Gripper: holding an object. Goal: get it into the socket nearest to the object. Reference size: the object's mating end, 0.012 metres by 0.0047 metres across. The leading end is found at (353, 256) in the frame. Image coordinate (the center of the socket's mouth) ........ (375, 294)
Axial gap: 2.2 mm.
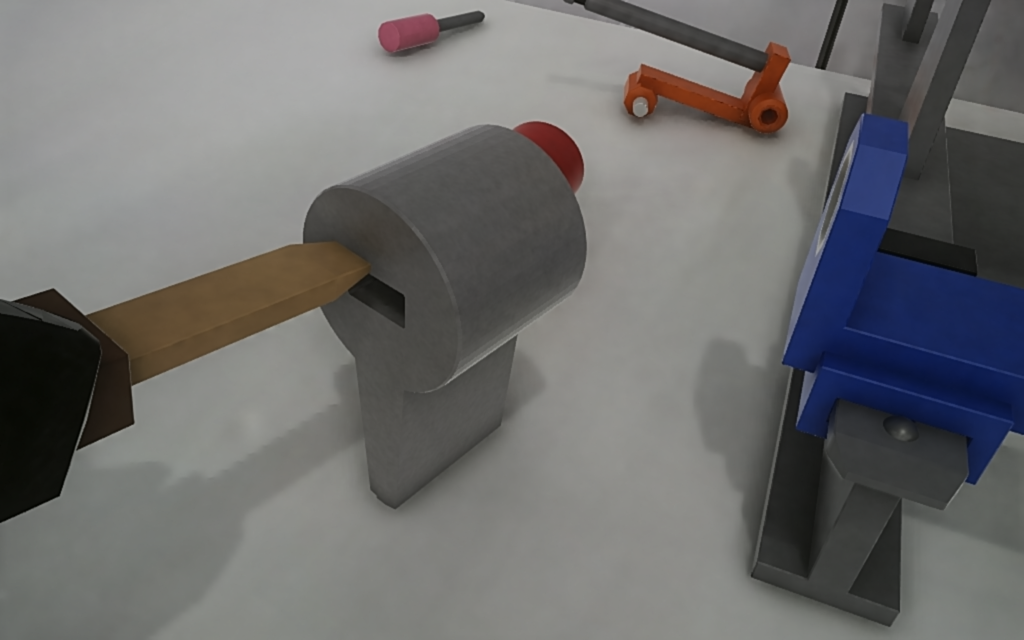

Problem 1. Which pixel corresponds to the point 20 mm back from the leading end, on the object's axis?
(255, 293)

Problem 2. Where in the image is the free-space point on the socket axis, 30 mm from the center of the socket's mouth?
(230, 375)

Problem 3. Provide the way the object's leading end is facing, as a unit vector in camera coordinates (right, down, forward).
[0.62, -0.34, 0.70]

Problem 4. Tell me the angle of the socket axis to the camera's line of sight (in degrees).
57

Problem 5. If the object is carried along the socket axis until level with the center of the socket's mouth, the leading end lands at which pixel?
(363, 251)

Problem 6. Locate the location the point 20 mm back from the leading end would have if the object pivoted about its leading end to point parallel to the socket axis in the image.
(256, 305)

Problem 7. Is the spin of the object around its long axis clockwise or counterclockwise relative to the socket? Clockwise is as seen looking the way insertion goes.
Clockwise

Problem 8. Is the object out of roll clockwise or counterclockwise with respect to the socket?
Clockwise

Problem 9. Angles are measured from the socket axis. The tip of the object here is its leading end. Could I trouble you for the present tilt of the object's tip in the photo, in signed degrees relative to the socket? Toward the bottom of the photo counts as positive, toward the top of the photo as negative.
+5°

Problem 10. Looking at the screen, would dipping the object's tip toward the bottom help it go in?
No

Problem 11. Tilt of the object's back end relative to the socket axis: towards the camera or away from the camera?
Towards

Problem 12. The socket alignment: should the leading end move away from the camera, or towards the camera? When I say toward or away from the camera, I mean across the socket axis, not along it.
Away
